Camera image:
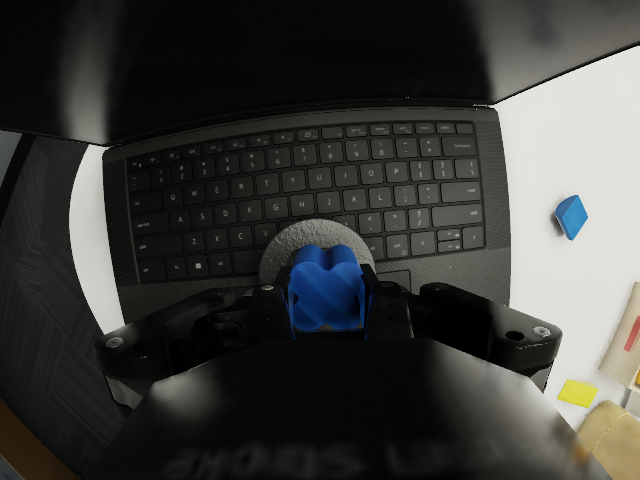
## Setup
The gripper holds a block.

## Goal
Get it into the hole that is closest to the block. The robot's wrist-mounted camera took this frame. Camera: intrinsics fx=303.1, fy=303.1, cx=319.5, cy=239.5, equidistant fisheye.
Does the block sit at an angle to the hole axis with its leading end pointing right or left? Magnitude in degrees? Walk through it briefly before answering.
Leading end at (325, 273)
30 mm back along its center line: (326, 289)
If it were straight, that would be at (327, 285)
The difference has a component of 0.8 px left
At about 1.96 px/mm, that's 0.8 / 1.96 = 0.4 mm
Its tail end leans asin(0.4 / 30) = 1° that way, so its leading end points right
Answer: 1 degree right
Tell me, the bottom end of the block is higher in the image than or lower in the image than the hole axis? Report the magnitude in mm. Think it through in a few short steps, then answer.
Leading end at (325, 273), hole at (317, 278)
Gap along the axis ≈ 15.8 mm
Pushed straight in, it lands at (324, 268)
Its miss has a component of 10.0 px toward the top of the picture
Scale that way ≈ 1.48 px/mm
Offset = 10.0 / 1.48 = 6.8 mm
Answer: 6.8 mm higher
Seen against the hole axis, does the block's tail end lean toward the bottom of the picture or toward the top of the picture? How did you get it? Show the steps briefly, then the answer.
Leading end at (325, 273)
30 mm back along its center line: (326, 289)
If it were straight, that would be at (327, 285)
The difference has a component of 4.6 px toward the bottom of the picture
At about 1.89 px/mm, that's 4.6 / 1.89 = 2.4 mm
Its tail end leans asin(2.4 / 30) = 5° that way, so its leading end points toward the top of the picture
Answer: Down
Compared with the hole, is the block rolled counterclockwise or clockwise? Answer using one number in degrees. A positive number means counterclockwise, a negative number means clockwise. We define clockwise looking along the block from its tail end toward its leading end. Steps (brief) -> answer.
Across its leading end, its midline runs from (295, 273) to (354, 273)
Matched to the hole, that would run from (295, 273) to (354, 272)
So it's rolled about 1° clockwise
Answer: -1
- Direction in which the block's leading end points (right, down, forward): [0.00, -0.18, 0.98]
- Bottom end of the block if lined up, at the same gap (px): (317, 284)
